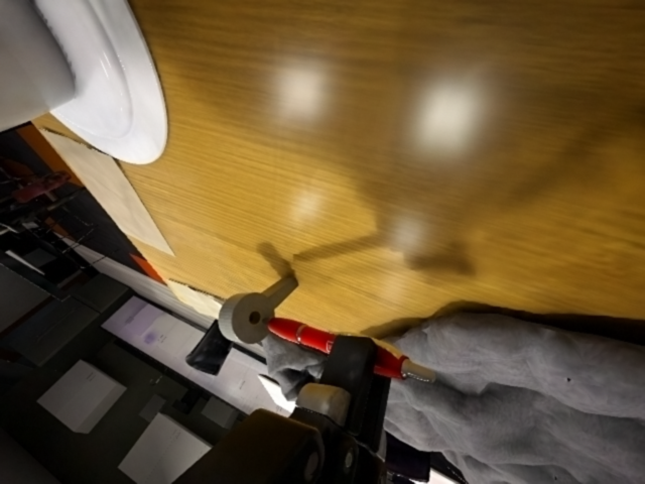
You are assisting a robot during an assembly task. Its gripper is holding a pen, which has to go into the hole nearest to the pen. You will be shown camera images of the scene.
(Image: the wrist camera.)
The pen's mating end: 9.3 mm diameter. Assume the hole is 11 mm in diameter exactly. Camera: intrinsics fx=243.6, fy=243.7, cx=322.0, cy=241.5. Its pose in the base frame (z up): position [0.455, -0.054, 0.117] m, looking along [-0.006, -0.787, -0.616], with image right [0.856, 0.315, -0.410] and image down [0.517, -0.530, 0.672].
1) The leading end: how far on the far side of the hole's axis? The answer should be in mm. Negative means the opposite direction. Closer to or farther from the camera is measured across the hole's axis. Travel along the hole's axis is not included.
1.6

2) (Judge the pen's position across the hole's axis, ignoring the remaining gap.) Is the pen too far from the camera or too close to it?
Too far from the camera, by 1.6 mm.

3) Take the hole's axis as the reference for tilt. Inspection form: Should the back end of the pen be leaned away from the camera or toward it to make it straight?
The back end should be leaned 3° away from the camera.

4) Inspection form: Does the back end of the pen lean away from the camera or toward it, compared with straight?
The back end leans 3° toward the camera.

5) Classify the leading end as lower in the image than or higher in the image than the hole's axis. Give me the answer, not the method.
lower

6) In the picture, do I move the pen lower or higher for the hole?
Move it higher in the picture.

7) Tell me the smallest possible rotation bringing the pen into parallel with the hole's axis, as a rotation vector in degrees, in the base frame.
[-6, 4, 0]

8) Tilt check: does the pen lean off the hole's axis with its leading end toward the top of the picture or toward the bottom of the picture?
up

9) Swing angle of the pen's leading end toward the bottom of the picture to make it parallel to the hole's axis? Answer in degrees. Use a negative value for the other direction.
6

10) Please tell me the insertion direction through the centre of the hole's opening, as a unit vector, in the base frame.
[-0.55, -0.84, 0.00]

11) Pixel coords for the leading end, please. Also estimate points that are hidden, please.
(264, 320)

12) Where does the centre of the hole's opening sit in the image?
(254, 317)

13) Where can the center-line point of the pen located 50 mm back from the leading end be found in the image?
(302, 333)

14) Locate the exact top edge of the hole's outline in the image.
(256, 311)

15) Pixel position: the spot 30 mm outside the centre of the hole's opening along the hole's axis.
(276, 319)

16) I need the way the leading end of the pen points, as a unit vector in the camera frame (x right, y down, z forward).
[-0.68, 0.07, 0.73]

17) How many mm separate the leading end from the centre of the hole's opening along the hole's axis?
11.9 mm

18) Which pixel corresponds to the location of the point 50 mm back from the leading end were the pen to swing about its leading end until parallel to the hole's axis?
(306, 324)

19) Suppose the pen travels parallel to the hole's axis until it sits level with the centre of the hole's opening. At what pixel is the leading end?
(256, 320)
